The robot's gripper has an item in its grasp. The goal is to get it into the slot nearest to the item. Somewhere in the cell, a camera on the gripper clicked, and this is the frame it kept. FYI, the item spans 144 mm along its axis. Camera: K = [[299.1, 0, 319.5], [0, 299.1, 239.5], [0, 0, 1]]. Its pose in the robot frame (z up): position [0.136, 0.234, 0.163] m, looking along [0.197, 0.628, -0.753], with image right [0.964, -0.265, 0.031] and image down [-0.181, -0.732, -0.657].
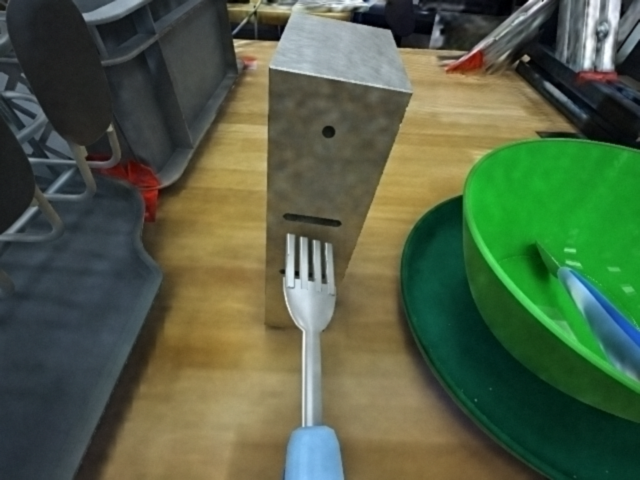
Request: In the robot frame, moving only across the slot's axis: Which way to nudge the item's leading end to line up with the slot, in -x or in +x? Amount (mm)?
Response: +x, 0.6 mm
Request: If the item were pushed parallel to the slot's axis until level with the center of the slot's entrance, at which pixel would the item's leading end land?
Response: [310, 230]
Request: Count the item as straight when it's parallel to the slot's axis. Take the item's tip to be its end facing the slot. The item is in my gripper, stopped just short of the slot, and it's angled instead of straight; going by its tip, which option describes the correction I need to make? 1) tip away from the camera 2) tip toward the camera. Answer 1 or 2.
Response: 1
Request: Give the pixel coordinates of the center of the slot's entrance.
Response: [312, 220]
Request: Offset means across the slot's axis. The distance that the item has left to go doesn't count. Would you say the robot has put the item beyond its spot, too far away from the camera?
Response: Yes
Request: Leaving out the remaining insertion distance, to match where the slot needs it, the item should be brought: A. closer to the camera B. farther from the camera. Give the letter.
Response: A
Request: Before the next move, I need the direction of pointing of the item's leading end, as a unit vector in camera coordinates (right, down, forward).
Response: [-0.03, -0.86, 0.52]
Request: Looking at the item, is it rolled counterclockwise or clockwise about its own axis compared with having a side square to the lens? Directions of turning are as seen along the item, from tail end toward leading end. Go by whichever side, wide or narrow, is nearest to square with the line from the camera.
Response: Clockwise
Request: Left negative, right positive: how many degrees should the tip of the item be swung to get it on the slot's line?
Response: 5.1°
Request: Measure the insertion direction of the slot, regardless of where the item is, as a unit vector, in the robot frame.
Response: [0.31, 0.95, 0.00]
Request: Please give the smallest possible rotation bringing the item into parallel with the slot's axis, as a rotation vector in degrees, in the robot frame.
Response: [-9, 3, -5]
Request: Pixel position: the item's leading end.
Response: [309, 238]
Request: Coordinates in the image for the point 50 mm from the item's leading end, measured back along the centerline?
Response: [312, 400]
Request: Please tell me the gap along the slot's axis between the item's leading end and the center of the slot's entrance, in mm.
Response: 3.9 mm
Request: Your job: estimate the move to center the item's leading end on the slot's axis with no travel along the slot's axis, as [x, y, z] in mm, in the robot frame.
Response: [0.6, -0.2, 5.4]
